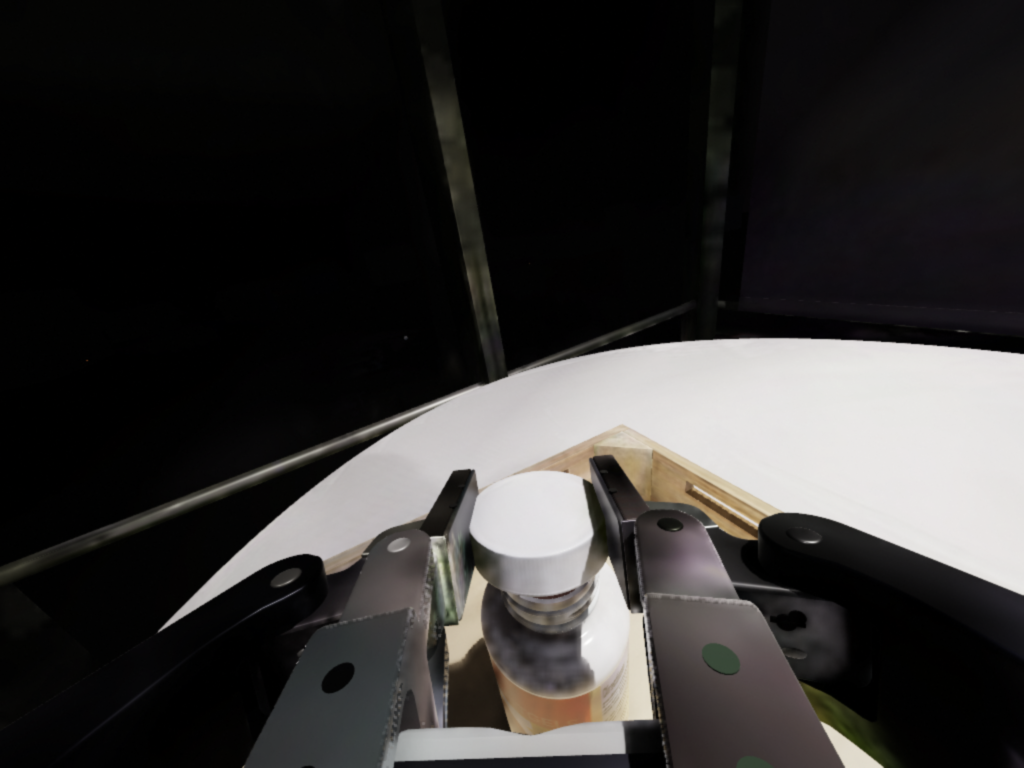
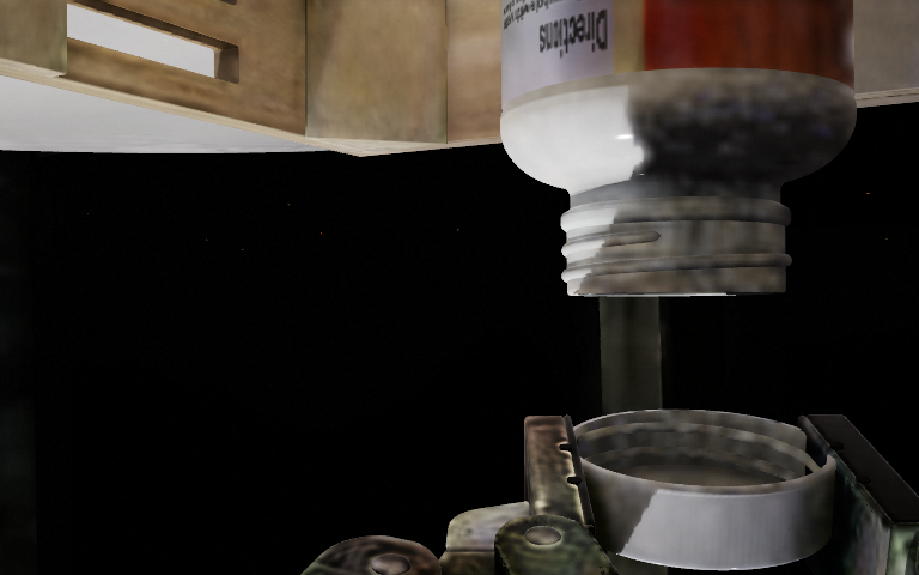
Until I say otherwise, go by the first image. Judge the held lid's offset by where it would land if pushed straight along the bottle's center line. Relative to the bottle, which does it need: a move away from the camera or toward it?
away
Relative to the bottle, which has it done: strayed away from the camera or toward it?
toward
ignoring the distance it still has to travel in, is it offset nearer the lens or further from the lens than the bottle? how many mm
nearer the lens, 13 mm
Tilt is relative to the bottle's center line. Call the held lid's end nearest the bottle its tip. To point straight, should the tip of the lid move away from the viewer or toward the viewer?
away
